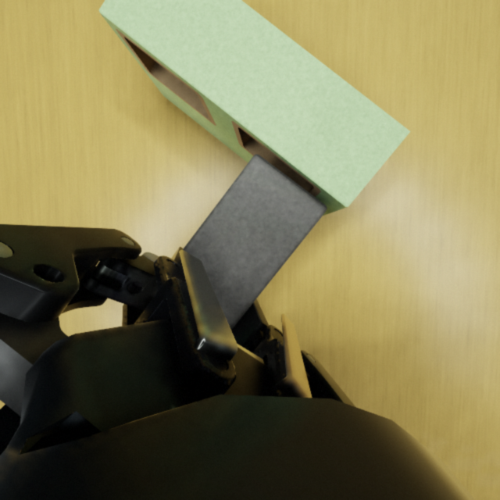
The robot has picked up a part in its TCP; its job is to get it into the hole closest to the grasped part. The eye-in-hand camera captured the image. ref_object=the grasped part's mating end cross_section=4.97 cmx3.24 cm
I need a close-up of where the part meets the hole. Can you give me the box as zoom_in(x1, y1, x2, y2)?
zoom_in(150, 20, 430, 300)
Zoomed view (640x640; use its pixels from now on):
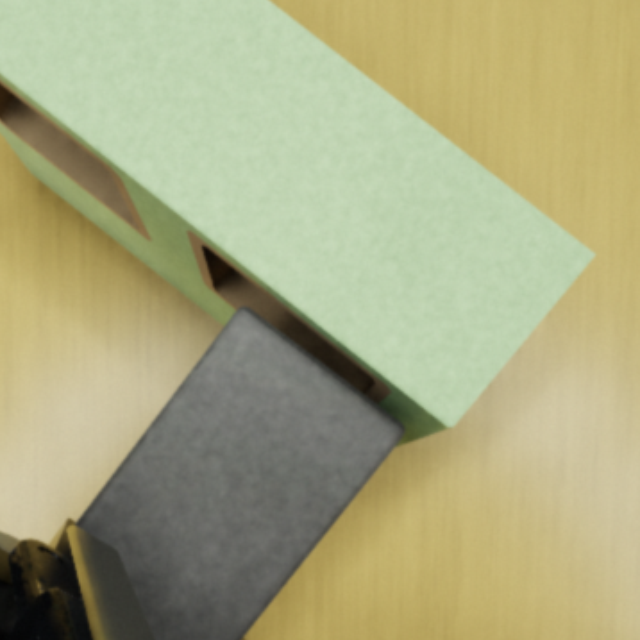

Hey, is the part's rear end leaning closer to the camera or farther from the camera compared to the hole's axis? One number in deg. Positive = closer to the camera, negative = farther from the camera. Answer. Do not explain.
+1

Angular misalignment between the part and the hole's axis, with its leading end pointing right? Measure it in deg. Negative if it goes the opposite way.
-1

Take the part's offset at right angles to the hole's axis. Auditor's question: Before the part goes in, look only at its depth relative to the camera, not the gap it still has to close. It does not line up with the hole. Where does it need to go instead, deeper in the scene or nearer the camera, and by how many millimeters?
Nearer the camera, 4.3 mm

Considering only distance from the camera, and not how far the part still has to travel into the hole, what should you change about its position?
Move it closer to the camera
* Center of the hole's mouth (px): [286, 331]
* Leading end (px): [320, 376]
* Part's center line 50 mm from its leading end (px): [204, 529]
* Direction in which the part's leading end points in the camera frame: [0.61, -0.79, -0.08]
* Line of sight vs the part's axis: 78 degrees
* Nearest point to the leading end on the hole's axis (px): [280, 339]
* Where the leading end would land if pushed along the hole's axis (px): [326, 369]
